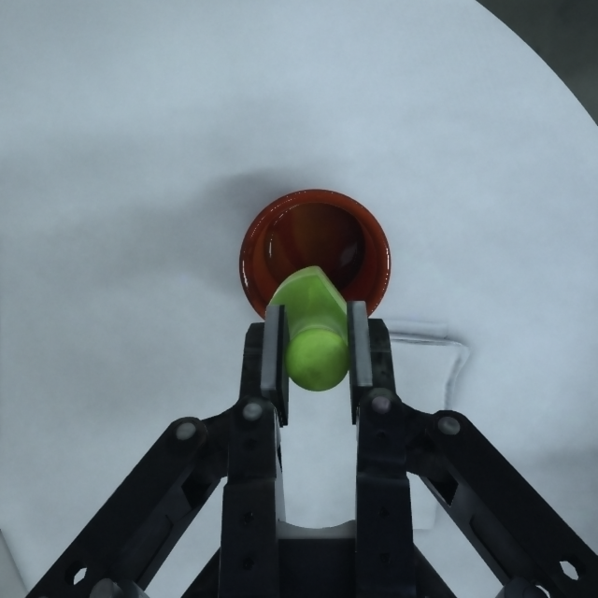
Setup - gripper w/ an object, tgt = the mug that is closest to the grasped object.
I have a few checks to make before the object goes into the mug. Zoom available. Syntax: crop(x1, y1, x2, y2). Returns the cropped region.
crop(210, 170, 540, 500)
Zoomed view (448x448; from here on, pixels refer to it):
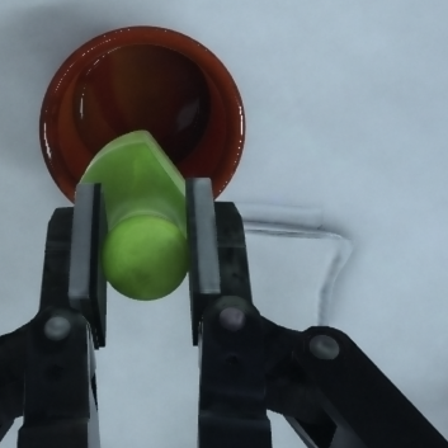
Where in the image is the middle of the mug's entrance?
[141, 132]
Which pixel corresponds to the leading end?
[144, 169]
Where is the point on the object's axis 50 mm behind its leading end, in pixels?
[144, 194]
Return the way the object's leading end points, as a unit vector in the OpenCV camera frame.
[0.04, -0.18, 0.98]
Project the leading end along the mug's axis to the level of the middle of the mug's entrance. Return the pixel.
[143, 160]
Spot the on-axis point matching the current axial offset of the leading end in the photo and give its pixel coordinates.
[141, 140]
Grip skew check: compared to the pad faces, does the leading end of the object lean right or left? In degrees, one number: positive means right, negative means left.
0
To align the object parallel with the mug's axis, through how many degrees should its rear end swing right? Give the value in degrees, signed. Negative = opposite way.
+1
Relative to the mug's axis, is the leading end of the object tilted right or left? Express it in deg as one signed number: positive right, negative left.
+1
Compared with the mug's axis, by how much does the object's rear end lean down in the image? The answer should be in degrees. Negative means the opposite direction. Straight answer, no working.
-4
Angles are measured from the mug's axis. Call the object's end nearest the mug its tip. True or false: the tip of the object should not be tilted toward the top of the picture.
False
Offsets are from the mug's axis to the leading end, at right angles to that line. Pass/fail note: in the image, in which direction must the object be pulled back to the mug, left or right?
Left
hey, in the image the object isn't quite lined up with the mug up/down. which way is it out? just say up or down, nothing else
down
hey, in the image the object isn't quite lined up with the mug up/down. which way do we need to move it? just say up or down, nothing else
up
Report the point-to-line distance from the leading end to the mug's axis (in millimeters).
12.4 mm
